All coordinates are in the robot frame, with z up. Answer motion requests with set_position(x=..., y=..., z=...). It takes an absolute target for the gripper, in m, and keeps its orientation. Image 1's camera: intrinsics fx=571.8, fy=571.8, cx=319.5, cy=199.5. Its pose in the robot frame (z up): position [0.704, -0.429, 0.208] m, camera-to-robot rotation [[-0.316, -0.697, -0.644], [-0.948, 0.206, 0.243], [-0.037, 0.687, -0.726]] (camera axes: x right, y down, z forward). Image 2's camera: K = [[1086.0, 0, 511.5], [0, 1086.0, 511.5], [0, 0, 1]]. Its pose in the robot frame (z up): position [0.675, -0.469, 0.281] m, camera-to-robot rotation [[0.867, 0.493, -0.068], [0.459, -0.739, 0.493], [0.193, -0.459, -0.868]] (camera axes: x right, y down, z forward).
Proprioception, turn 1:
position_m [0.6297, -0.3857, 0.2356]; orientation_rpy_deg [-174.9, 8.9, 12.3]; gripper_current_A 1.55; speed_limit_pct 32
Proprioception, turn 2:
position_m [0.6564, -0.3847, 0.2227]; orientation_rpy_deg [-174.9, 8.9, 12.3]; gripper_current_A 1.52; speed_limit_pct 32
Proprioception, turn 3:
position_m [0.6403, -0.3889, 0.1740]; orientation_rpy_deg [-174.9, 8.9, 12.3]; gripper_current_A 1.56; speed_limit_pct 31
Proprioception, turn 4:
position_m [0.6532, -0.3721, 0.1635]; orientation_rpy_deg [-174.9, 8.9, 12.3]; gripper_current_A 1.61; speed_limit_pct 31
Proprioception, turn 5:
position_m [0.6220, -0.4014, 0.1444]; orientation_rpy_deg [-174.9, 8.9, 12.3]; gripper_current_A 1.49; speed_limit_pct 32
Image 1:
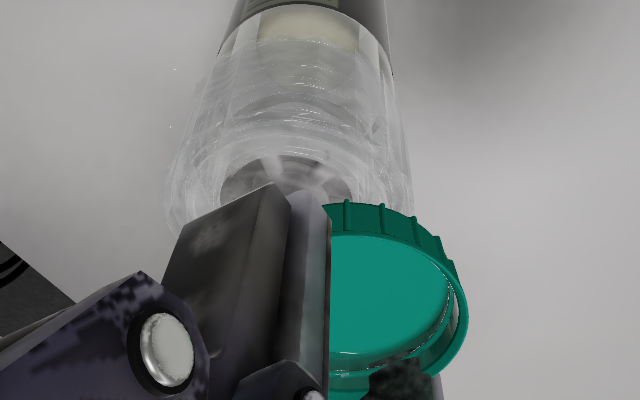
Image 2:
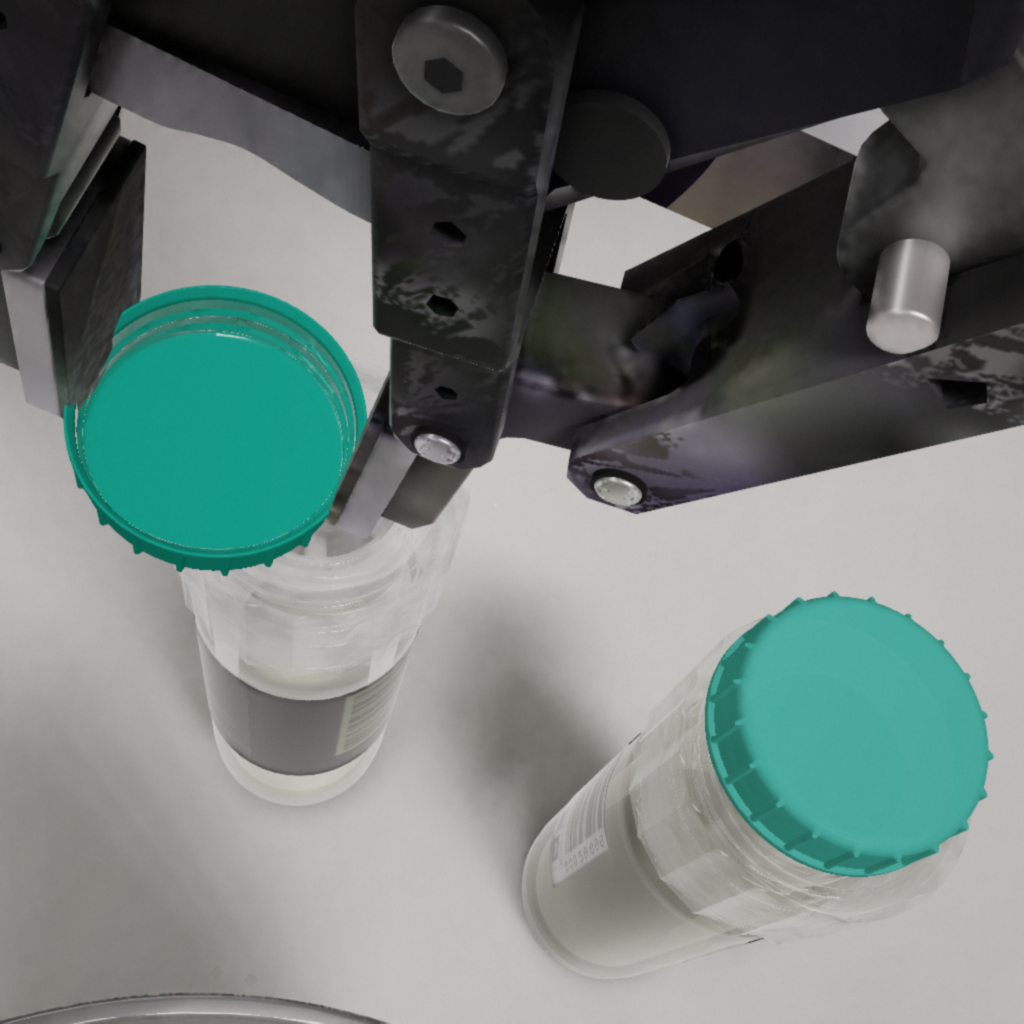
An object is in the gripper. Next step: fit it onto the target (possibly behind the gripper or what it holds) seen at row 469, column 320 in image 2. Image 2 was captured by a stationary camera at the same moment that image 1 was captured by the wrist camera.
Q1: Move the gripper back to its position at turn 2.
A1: set_position(x=0.6564, y=-0.3847, z=0.2227)
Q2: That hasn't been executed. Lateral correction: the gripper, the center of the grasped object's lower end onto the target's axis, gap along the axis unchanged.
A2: set_position(x=0.6350, y=-0.3936, z=0.1444)
